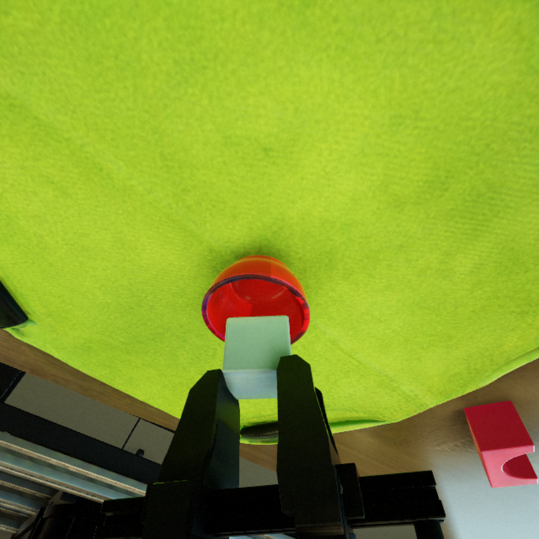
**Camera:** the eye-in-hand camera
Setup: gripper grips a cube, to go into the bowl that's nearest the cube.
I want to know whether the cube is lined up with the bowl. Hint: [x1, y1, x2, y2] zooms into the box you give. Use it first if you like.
[170, 230, 380, 440]
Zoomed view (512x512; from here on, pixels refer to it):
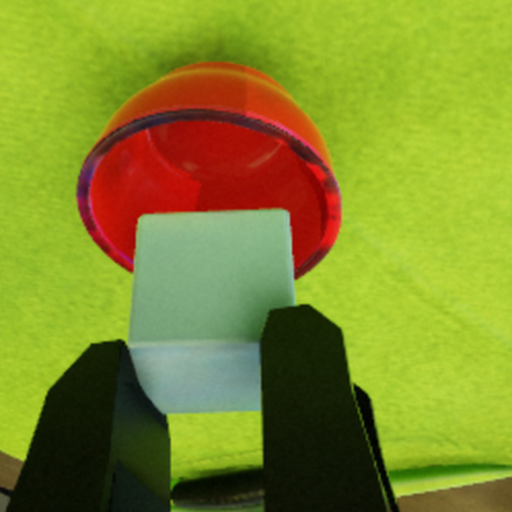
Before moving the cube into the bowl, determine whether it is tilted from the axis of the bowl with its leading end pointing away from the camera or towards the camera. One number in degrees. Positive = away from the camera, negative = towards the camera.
-7
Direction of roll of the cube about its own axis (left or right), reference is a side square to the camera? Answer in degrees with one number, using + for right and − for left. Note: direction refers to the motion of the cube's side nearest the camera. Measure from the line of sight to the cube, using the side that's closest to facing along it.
-4
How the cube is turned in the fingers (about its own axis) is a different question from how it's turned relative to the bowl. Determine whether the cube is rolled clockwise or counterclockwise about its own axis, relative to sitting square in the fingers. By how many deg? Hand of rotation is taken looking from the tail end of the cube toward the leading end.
Clockwise, 14°
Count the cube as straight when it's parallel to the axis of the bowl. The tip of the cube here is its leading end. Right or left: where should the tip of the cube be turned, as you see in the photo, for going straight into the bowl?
right
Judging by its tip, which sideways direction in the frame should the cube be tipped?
Right
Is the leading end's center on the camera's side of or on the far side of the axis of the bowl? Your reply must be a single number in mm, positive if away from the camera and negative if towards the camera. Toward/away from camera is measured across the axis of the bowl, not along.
0.1
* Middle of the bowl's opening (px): (208,213)
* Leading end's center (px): (217,249)
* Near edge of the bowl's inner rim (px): (220,123)
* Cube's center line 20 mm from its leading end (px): (217,359)
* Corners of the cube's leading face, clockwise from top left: (137,211), (289,205), (289,283), (154,288)
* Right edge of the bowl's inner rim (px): (326,229)
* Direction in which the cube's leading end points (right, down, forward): [-0.02, -0.72, 0.69]
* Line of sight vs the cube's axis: 56°
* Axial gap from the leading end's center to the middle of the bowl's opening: 7.8 mm
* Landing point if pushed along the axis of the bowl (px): (222,216)
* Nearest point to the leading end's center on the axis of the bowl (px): (203,247)
